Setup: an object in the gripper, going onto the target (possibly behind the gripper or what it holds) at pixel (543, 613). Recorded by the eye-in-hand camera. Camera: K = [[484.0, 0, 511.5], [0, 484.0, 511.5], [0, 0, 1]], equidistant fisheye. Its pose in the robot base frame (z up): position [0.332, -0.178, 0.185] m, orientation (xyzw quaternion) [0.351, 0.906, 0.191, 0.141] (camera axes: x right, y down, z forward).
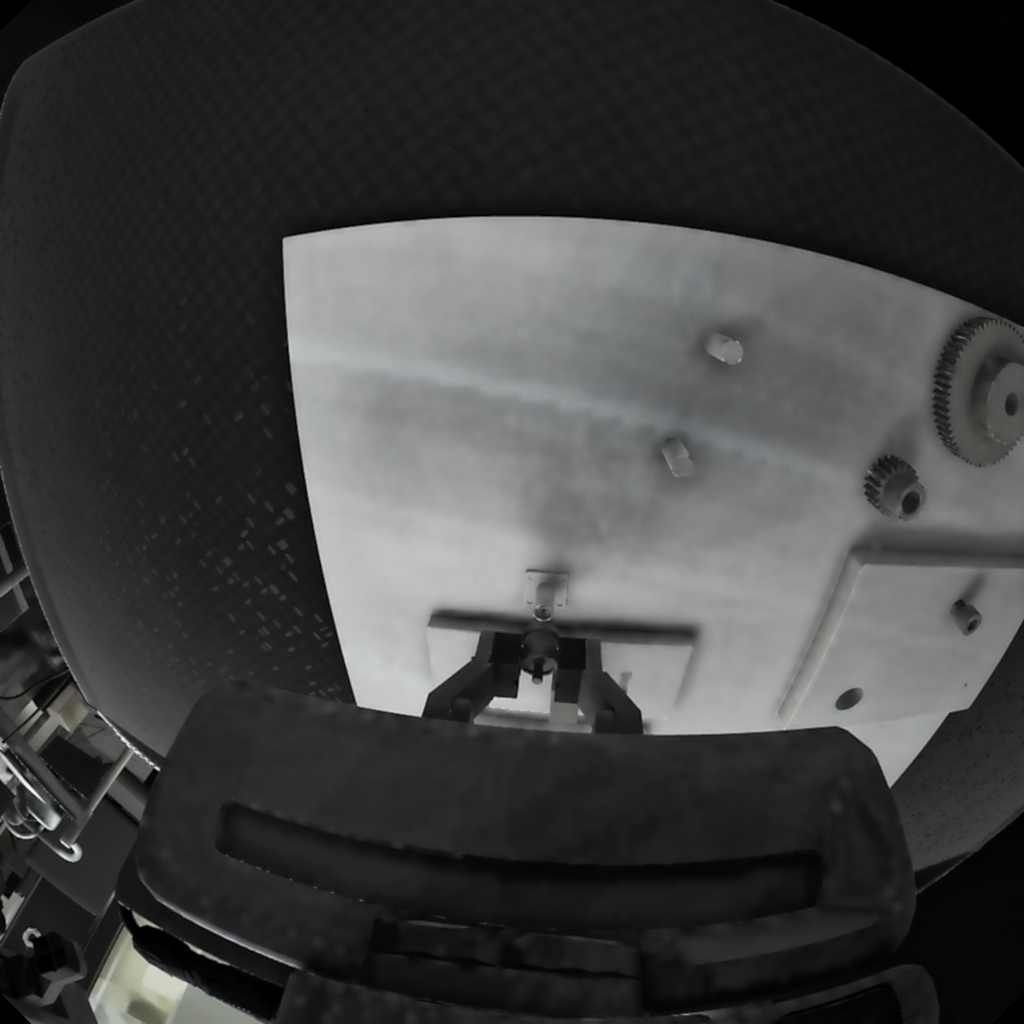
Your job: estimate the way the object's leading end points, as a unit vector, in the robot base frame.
[-0.08, -0.10, -0.99]

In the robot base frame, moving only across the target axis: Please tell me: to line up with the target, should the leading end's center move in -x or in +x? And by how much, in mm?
-x, 1.6 mm

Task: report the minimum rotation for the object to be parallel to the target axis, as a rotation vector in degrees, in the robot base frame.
[6, -4, 0]

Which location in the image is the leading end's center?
(541, 634)

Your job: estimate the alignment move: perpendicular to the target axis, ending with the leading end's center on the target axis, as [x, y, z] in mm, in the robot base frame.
[-1.6, -1.7, 0.0]

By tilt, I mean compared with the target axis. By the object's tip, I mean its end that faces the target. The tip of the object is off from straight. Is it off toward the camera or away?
toward

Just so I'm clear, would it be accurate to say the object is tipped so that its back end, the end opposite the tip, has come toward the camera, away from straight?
No

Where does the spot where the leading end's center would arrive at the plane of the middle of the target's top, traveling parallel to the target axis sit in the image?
(543, 618)

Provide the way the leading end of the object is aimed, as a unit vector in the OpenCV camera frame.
[0.11, -0.55, 0.83]

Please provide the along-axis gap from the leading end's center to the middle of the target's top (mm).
9.6 mm

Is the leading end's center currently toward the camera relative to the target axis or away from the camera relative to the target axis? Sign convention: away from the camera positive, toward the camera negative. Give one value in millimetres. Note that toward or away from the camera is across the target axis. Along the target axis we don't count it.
2.3

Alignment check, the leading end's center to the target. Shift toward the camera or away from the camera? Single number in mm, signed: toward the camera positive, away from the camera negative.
2.3
